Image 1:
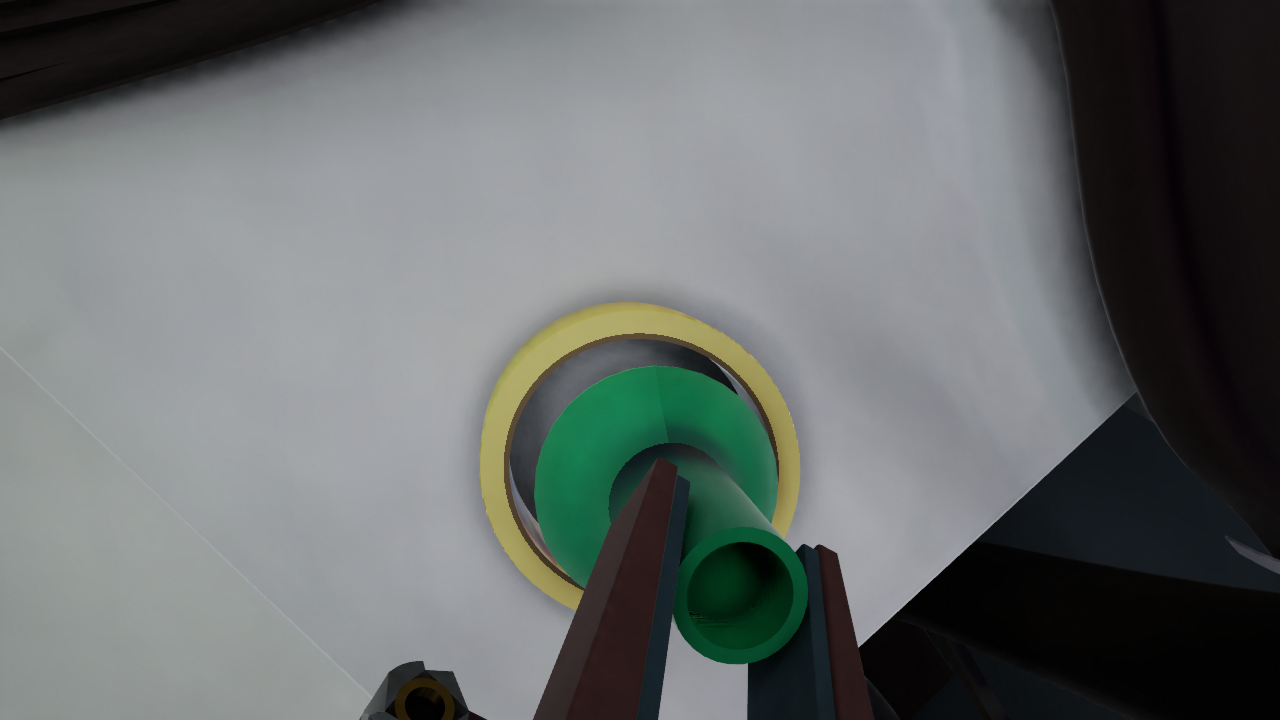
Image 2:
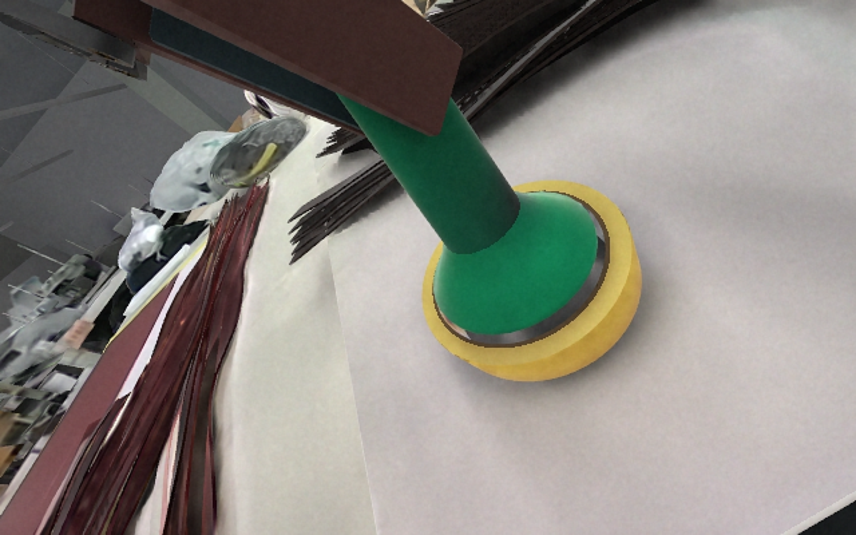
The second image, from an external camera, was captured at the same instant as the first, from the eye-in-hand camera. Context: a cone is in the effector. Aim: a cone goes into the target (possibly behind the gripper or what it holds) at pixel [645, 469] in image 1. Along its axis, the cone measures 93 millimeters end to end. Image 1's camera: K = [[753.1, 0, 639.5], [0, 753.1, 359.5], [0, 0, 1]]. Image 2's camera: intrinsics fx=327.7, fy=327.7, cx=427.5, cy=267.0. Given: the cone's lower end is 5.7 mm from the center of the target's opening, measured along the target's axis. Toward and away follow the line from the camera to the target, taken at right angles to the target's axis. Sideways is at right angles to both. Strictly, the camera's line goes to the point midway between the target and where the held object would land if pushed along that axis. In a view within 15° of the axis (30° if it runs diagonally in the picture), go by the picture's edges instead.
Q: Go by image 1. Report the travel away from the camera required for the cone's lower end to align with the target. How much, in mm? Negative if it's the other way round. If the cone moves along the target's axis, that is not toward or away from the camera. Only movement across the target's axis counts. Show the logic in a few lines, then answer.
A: Image 1: leading end at (656, 486), target at (645, 469)
Image 2: leading end at (506, 258), target at (507, 259)
Let g be the gap along the axis, d the offset away from image 1's camera, and s the offset to the right in image 1
s ≈ 0.6 mm
In image 1 it looks 5.8 mm out along the axis: 0.26 g + 0.97 d - 0.01 s = 5.8
In image 2 it looks 0.7 mm out along the axis: 0.7 g - 0.7 d - 0.13 s = 0.7
Solving: g = 5.6 mm, d = 4.5 mm
Answer: -4.5
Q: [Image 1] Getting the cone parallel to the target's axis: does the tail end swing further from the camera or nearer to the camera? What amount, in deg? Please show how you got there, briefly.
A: If it were straight, the cone would be seen about 16° from end-on
It's seen about 15° from end-on
Its tail end leans 16 - 15 = 1° nearer to the camera, so its leading end points further from the camera
Answer: further, 1 degree
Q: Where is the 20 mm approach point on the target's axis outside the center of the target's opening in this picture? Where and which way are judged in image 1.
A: (654, 486)
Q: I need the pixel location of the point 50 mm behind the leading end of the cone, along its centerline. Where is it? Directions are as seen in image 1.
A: (689, 534)
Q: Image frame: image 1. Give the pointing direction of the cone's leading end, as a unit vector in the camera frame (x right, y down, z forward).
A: [-0.12, -0.04, 0.99]
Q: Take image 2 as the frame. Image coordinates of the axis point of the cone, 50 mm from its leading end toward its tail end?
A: (440, 168)
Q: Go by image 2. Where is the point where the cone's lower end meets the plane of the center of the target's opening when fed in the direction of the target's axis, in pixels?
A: (512, 266)
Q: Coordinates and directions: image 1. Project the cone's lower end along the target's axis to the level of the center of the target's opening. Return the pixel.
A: (654, 481)
